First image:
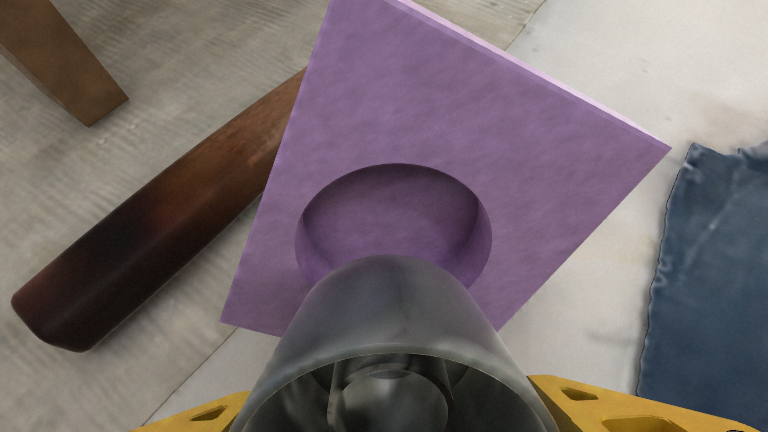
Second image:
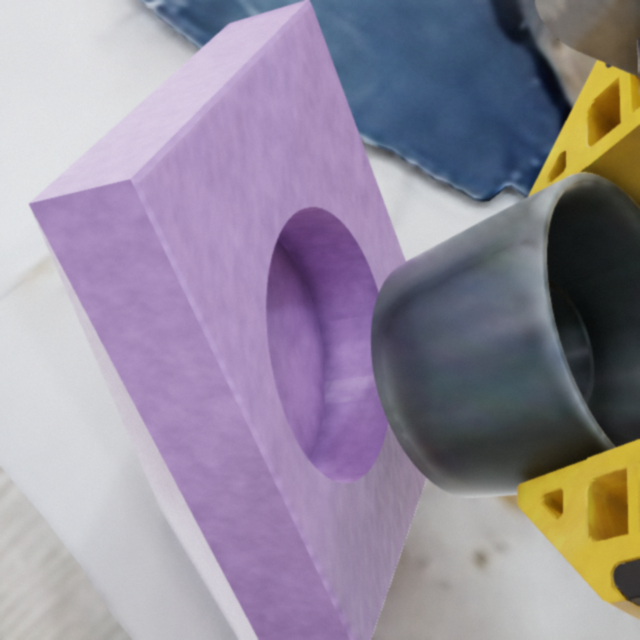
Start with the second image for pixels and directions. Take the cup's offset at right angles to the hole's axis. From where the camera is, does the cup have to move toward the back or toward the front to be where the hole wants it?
front
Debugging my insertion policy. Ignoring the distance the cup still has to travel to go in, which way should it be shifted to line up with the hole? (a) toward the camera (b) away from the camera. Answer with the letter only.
a
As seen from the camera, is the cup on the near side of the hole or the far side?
far
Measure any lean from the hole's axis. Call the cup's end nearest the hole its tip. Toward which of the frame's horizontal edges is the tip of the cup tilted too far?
Toward the bottom edge
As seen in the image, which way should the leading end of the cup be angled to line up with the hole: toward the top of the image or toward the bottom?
top
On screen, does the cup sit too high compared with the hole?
No
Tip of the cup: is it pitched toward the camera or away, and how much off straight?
Away, 14.6°
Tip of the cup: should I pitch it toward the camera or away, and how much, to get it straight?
Toward, 14.6°
